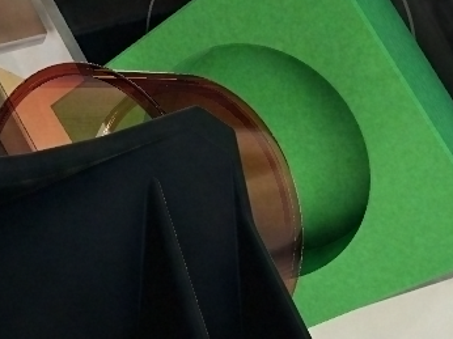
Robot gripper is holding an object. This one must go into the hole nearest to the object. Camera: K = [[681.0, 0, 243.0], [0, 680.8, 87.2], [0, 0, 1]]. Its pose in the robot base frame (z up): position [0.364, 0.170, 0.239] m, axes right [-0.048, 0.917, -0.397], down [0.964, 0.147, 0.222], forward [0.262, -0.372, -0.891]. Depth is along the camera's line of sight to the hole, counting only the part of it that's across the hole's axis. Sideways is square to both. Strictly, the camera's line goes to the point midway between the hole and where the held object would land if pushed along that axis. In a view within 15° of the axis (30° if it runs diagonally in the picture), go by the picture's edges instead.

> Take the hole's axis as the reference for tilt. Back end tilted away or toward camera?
away

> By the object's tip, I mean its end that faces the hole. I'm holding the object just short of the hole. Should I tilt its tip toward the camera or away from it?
Away from the camera.

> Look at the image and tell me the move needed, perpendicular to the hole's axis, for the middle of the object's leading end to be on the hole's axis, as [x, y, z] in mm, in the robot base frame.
[-0.1, 0.4, 0.0]

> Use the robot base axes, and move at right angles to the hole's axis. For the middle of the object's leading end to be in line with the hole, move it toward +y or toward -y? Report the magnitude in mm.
0.4 mm +y

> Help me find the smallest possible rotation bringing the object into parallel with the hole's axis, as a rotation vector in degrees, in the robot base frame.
[-15, 9, 0]

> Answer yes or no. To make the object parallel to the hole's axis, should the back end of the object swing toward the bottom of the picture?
Yes

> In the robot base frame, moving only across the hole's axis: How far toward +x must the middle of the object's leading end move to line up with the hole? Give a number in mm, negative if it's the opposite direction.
-0.1

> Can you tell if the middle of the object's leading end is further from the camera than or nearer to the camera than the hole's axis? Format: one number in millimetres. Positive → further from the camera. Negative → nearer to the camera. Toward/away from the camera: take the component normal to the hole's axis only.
0.4
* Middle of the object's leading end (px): [185, 215]
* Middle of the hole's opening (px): [247, 165]
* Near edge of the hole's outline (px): [337, 91]
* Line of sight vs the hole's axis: 30 deg
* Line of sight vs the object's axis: 44 deg
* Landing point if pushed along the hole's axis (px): [246, 166]
